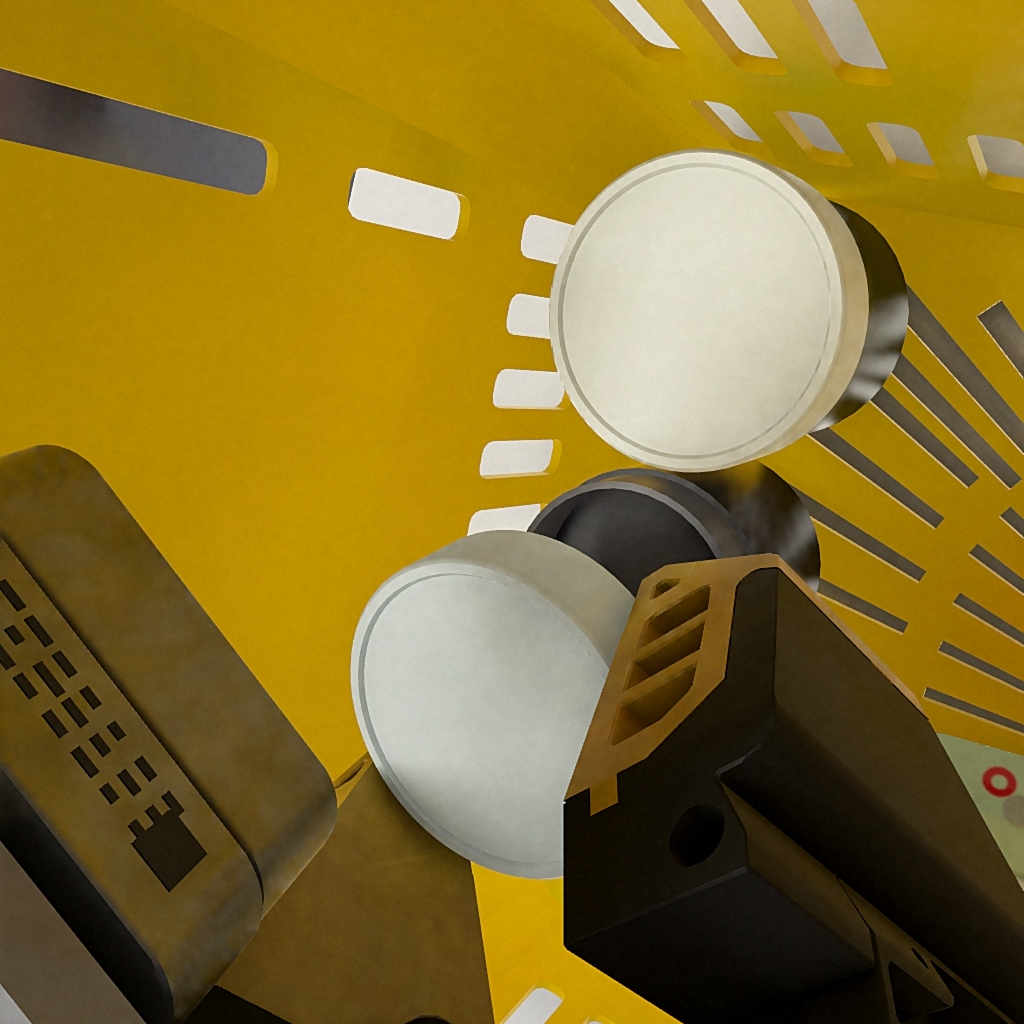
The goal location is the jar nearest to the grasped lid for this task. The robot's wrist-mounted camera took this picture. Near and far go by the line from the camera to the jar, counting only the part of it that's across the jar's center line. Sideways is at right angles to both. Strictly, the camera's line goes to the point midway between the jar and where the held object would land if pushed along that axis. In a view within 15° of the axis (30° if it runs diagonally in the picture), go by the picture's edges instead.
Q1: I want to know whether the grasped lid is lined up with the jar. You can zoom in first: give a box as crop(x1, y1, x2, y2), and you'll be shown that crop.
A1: crop(380, 320, 960, 900)
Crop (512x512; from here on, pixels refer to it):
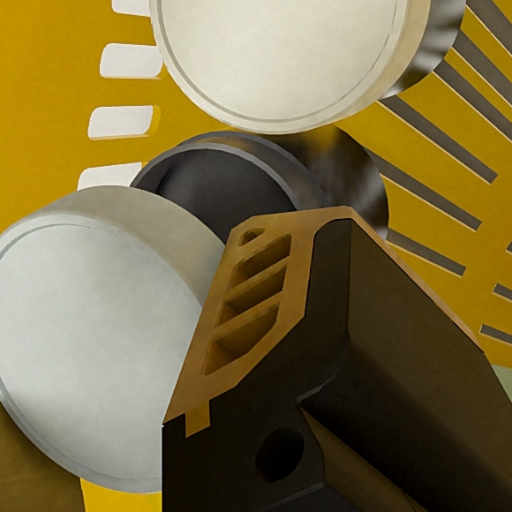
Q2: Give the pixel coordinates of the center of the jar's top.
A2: (209, 251)
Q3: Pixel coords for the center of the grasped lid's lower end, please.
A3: (133, 322)
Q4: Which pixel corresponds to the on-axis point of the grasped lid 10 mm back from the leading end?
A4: (105, 345)
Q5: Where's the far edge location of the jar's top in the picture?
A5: (130, 295)
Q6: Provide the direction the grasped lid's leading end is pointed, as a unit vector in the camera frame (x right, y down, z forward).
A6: [0.53, -0.28, 0.80]
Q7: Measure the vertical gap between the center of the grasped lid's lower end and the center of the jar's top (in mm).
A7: 34
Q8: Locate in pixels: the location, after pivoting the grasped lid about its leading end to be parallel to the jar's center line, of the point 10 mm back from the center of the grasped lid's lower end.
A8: (105, 338)
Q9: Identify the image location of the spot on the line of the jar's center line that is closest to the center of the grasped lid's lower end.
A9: (130, 292)
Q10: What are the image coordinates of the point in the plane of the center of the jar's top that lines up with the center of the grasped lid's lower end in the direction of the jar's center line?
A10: (212, 277)
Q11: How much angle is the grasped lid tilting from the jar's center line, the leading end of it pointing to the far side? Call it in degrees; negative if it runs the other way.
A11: -4.2
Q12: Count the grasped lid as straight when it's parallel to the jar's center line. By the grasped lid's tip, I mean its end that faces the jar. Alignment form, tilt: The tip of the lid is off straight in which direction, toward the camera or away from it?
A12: The tip is off straight by 4.2° toward the camera.
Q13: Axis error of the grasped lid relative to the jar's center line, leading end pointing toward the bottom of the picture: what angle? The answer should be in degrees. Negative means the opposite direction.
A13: -6.1
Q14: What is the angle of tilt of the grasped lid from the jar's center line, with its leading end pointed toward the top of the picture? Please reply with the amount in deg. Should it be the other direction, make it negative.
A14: 6.1
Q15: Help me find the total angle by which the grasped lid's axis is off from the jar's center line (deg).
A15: 7.4
